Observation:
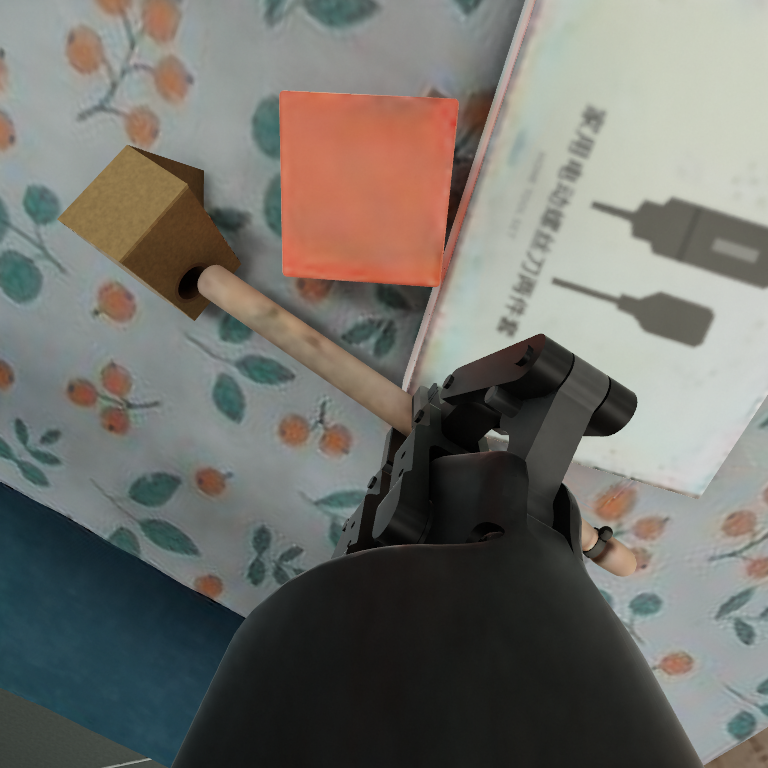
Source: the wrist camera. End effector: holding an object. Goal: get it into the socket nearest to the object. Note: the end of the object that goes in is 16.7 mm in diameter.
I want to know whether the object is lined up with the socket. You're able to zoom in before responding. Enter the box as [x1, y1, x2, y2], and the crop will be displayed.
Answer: [150, 180, 340, 370]
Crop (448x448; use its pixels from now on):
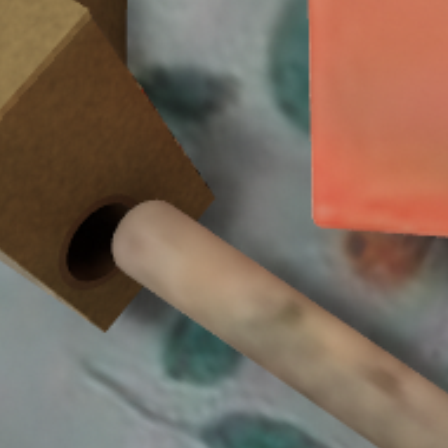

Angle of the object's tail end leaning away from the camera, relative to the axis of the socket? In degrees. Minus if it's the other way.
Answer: 1

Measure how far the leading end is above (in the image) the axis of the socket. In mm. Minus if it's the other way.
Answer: 6

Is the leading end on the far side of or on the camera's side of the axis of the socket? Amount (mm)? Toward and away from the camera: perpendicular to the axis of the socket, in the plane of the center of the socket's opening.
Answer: camera's side, 6 mm

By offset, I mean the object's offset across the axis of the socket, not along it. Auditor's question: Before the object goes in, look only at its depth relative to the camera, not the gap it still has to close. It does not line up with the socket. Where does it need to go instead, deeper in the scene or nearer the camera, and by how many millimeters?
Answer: Deeper in the scene, 6 mm

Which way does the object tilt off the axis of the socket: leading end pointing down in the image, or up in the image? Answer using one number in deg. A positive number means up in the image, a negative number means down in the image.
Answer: 0
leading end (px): (130, 226)
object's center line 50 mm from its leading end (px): (328, 362)
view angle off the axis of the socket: 57°
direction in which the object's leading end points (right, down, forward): [-0.82, -0.56, 0.07]
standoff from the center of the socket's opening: 7 mm
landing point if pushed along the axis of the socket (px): (105, 209)
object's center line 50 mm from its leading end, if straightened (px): (327, 359)
